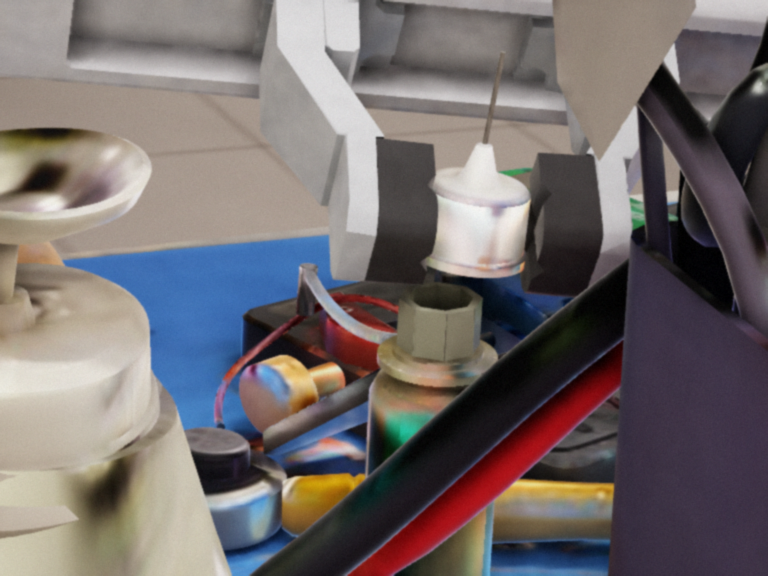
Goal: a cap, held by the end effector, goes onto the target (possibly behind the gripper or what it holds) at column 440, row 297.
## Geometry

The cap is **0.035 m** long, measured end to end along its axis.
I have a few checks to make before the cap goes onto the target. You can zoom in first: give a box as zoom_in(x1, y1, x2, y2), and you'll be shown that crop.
zoom_in(270, 0, 690, 420)
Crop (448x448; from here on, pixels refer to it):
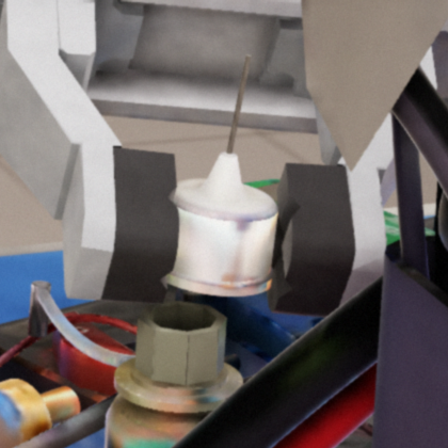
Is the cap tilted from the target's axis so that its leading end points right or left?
Left
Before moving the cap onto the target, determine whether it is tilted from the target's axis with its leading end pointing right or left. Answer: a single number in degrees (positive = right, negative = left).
-5
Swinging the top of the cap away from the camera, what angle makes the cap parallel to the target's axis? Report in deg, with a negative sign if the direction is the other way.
-1
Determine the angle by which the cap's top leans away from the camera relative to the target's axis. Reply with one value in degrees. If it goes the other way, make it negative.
1
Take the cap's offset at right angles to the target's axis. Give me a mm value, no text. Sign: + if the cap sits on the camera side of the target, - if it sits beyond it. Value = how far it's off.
-3
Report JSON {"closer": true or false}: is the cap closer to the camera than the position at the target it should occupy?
{"closer": false}
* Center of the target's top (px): x=182, y=317
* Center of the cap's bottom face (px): x=210, y=272
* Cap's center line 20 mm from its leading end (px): x=229, y=149
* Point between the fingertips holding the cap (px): x=226, y=291
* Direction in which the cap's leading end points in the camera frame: [-0.13, 0.92, 0.36]
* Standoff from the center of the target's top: 6 mm
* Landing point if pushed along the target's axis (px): x=207, y=310
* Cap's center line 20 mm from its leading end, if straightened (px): x=217, y=149
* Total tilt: 5 degrees
